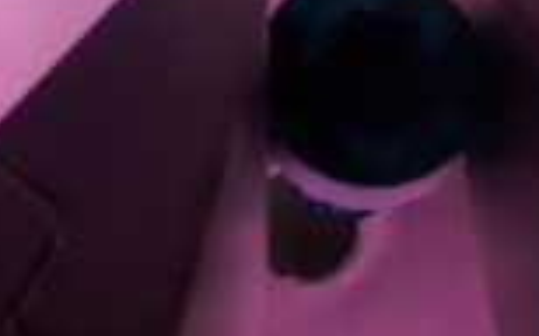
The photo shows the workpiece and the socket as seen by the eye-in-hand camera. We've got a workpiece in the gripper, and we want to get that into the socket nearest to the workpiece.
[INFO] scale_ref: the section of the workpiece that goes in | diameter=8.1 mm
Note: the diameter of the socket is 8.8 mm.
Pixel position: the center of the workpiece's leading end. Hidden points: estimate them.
(343, 161)

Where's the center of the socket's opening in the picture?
(306, 220)

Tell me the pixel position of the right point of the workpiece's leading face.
(403, 162)

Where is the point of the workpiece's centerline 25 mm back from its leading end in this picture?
(367, 84)

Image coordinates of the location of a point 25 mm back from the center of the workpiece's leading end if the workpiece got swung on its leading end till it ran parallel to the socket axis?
(359, 142)

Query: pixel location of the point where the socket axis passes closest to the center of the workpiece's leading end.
(308, 218)

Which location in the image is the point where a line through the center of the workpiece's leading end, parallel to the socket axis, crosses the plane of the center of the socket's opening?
(339, 167)

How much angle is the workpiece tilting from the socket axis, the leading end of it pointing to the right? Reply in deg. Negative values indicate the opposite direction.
-1

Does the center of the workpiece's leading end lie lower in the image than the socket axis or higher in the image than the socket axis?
Higher

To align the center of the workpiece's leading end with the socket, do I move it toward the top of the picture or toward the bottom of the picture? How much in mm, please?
Down, 3.8 mm

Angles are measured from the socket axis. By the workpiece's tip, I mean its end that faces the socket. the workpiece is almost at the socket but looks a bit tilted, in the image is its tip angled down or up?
its tip is angled down.

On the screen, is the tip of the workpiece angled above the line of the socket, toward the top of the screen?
No
